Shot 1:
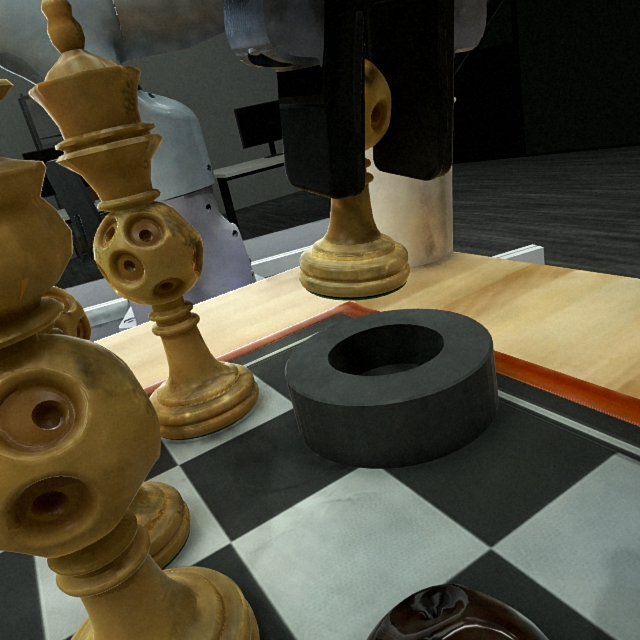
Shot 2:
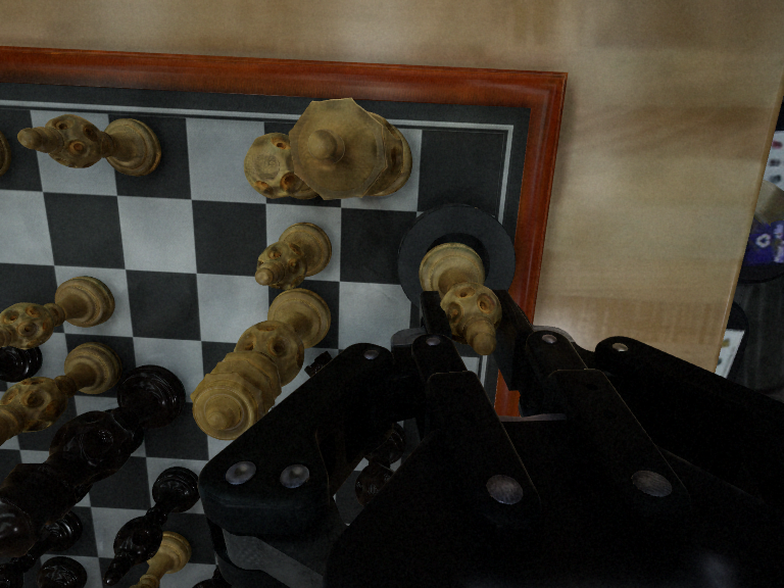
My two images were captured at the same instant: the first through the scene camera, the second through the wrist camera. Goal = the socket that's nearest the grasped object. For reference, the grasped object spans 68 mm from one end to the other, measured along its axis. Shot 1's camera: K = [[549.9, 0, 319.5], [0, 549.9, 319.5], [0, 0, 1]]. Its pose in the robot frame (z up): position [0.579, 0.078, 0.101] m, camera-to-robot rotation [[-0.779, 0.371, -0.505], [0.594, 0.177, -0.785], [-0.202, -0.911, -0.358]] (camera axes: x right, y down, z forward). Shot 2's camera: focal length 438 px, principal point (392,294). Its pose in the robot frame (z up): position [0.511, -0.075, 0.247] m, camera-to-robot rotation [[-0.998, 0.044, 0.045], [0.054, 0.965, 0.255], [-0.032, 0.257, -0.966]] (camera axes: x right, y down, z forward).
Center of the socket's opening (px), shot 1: (384,348)
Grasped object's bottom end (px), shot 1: (353,280)
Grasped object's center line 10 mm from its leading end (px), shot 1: (352,244)
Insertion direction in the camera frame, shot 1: [0.20, 0.91, 0.36]
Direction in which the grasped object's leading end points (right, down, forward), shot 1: [0.07, 0.90, 0.43]
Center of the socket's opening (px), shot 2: (456,265)
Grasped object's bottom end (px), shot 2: (450,272)
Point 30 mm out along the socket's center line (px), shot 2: (464,279)
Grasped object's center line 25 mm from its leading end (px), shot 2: (460,294)
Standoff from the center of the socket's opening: 2.2 cm
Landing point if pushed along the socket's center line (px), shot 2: (445,263)
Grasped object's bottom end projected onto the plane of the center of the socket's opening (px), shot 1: (367,354)
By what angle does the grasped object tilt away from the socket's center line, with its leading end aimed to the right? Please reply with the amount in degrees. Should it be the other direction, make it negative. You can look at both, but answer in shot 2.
-4.0
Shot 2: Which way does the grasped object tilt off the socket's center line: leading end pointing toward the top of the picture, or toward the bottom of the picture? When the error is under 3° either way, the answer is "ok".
Up
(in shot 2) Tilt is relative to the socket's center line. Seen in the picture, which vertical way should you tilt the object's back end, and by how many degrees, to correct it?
Up, 7.7°
